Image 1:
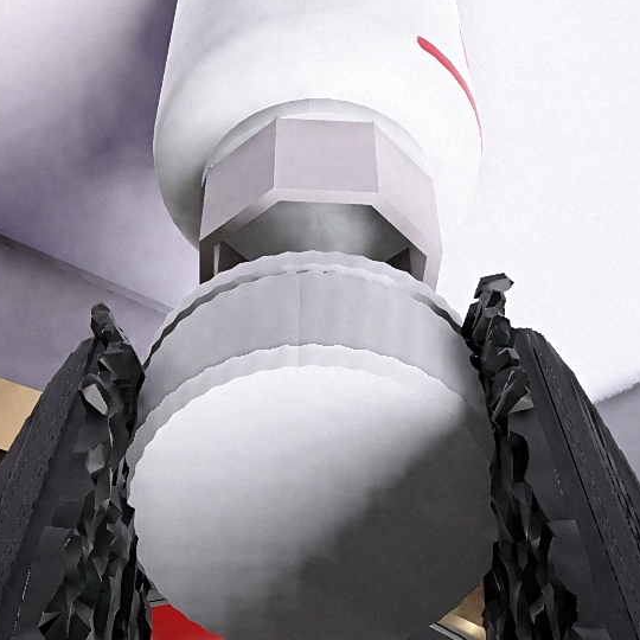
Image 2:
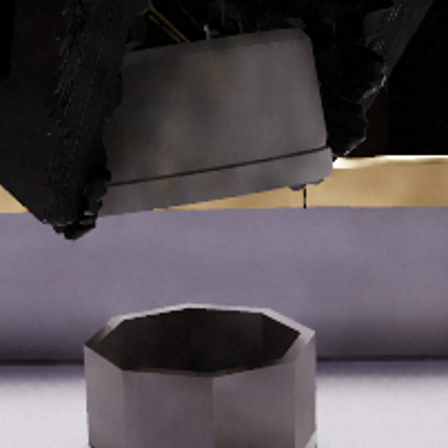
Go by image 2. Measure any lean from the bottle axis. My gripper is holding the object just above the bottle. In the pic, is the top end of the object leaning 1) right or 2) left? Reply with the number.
2
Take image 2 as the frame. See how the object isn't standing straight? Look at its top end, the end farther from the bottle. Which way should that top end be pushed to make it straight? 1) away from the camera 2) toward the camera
2
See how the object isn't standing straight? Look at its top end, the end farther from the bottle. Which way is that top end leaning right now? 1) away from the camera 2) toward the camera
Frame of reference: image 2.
1
